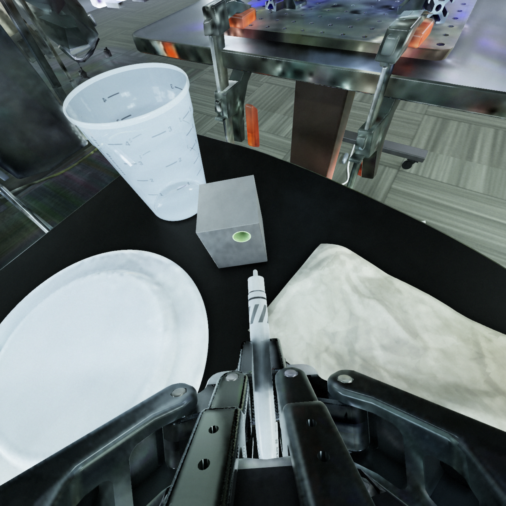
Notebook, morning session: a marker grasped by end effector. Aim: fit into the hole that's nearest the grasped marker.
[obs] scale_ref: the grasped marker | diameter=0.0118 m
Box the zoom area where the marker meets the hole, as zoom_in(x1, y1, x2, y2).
zoom_in(170, 200, 310, 340)
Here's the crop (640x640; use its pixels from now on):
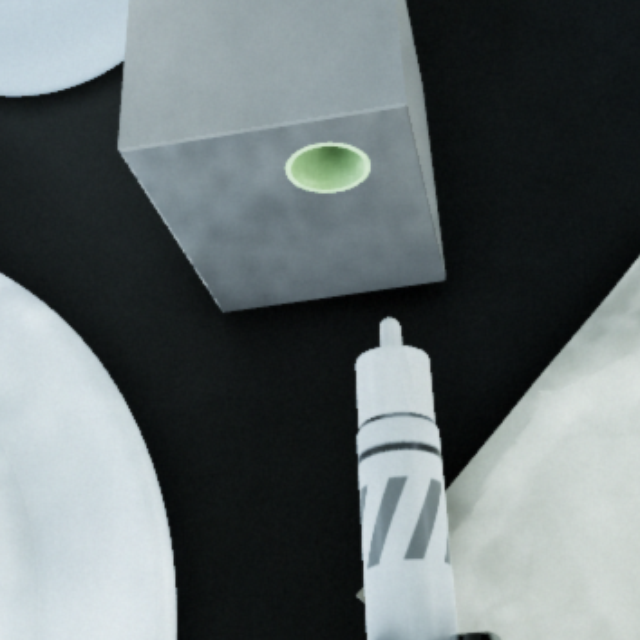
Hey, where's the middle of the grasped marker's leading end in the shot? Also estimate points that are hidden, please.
[389, 318]
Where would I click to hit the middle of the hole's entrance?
[328, 168]
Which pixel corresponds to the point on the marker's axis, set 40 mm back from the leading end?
[408, 585]
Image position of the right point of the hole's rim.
[365, 165]
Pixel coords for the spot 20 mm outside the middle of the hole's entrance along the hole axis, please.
[334, 271]
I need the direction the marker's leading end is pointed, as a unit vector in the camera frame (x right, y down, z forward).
[-0.06, -0.84, 0.54]
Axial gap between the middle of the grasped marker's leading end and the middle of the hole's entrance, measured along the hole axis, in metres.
0.0292 m
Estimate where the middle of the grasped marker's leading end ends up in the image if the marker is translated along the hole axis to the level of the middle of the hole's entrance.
[376, 164]
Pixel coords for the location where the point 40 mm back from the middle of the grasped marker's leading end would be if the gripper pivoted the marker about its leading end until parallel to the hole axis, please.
[412, 586]
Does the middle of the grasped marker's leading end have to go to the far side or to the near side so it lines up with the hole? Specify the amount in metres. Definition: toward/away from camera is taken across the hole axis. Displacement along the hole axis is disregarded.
far side, 0.0002 m
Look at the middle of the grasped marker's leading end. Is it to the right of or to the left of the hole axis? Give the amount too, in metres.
right, 0.0081 m
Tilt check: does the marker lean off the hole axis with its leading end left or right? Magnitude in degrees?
right, 1 degree
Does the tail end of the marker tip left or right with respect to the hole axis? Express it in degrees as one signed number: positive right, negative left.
-1
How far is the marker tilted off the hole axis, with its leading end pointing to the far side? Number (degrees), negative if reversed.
1
